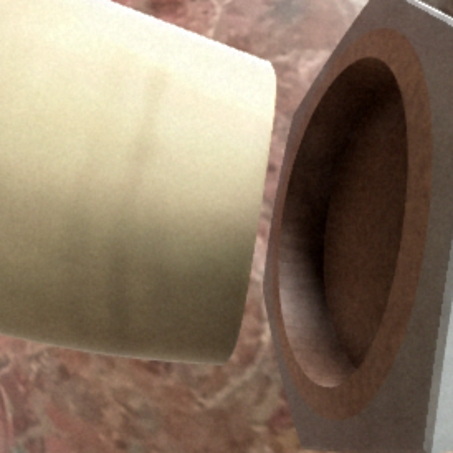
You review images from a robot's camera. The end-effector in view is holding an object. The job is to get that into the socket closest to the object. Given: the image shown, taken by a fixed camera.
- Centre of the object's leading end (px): (233, 211)
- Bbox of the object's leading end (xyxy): [212, 64, 277, 364]
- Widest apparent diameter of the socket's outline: 333 px
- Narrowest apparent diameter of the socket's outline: 121 px
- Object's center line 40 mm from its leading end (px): (39, 161)
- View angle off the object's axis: 82.3°
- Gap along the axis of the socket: 14.5 mm
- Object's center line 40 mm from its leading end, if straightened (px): (38, 161)
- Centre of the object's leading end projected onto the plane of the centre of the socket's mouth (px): (303, 224)

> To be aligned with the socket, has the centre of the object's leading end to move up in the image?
Yes

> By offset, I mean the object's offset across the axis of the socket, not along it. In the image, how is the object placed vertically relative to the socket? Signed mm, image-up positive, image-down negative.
-2.1 mm

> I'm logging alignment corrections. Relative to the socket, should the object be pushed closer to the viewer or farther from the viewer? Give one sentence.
It should be pushed closer to the viewer.

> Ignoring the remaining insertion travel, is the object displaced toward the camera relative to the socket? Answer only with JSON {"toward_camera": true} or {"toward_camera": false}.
{"toward_camera": false}
